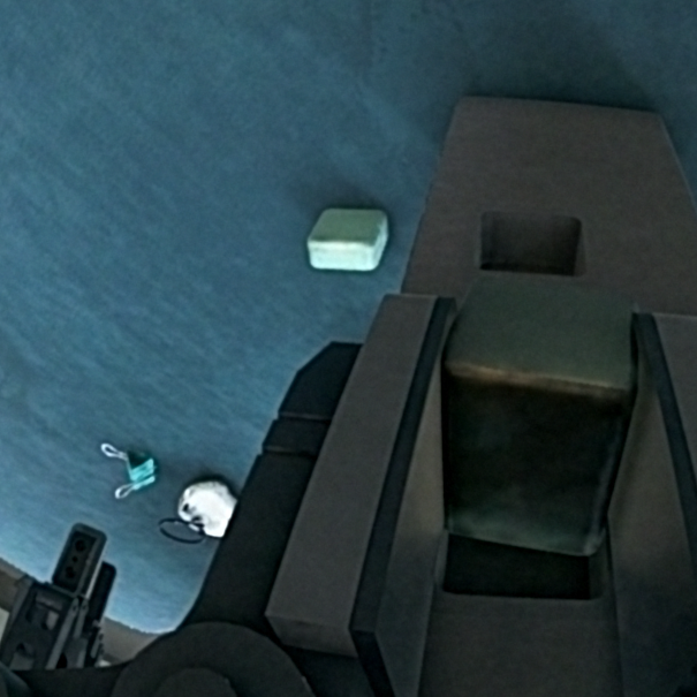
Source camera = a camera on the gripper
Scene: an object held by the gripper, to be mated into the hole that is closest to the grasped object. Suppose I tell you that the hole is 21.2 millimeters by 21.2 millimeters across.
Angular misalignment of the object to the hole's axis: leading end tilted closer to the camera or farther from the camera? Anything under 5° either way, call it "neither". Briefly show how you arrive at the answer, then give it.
If it were straight, the object would be seen about 32° from end-on
It's seen about 43° from end-on
Its rear end leans 43 - 32 = 11° farther from the camera, so its leading end points closer to the camera
=> Closer

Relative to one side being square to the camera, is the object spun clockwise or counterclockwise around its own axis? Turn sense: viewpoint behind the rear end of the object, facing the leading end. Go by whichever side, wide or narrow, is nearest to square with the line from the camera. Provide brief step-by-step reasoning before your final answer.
Across its leading end, its midline runs from (453, 477) to (602, 501)
Square to the camera, that would run from (452, 480) to (602, 498)
So it's rolled about 4° clockwise
=> Clockwise

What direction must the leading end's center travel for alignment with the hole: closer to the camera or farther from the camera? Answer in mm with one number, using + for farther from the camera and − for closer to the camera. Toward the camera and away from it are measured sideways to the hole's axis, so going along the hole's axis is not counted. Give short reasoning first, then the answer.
Leading end at (527, 489), hole at (523, 521)
Gap along the axis ≈ 7.7 mm
Pushed straight in, it lands at (523, 521)
Its miss has a component of 0.6 px farther from the camera
Scale that way ≈ 6.73 px/mm
Offset = 0.6 / 6.73 = 0.1 mm
=> -0.1

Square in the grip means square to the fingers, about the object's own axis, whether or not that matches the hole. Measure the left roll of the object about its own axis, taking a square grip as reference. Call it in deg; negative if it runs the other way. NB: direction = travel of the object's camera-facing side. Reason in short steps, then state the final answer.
Across its leading end, its midline runs from (453, 477) to (602, 501)
Square in the fingers, that would run from (451, 484) to (602, 494)
So it's rolled about 7° left
=> +7

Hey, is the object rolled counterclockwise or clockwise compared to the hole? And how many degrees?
Clockwise, 8°

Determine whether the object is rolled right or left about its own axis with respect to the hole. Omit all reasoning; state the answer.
Left

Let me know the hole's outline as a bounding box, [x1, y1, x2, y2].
[432, 450, 609, 600]

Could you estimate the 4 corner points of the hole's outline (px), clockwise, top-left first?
(448, 450), (600, 459), (609, 600), (432, 592)

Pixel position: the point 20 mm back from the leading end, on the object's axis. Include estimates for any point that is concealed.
(544, 348)

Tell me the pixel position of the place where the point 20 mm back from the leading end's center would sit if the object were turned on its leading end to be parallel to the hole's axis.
(543, 375)
